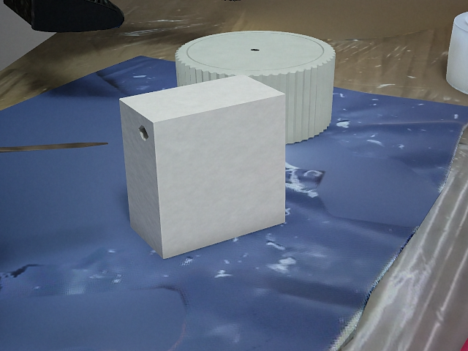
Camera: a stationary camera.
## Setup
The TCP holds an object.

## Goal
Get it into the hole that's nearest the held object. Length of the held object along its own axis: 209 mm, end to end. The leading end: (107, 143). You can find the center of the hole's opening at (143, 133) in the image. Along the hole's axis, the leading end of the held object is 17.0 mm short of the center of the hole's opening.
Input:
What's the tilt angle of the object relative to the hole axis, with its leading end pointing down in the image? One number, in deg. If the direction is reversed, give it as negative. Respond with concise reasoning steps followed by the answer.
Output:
Leading end at (107, 143)
30 mm back along its center line: (23, 148)
If it were straight, that would be at (25, 161)
The difference has a component of 13.0 px up in the image
At about 2.93 px/mm, that's 13.0 / 2.93 = 4.4 mm
Its rear end leans asin(4.4 / 30) = 8° that way, so its leading end points down in the image
=> 8
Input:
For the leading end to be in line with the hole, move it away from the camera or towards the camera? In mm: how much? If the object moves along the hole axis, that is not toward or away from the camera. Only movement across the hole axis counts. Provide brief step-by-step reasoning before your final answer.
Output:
Leading end at (107, 143), hole at (143, 133)
Gap along the axis ≈ 17.0 mm
Pushed straight in, it lands at (150, 133)
Its miss has a component of 7.1 px towards the camera
Scale that way ≈ 0.97 px/mm
Offset = 7.1 / 0.97 = 7.3 mm
=> away, 7.3 mm
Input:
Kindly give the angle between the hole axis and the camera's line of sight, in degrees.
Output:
69°
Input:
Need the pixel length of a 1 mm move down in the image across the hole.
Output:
2.7
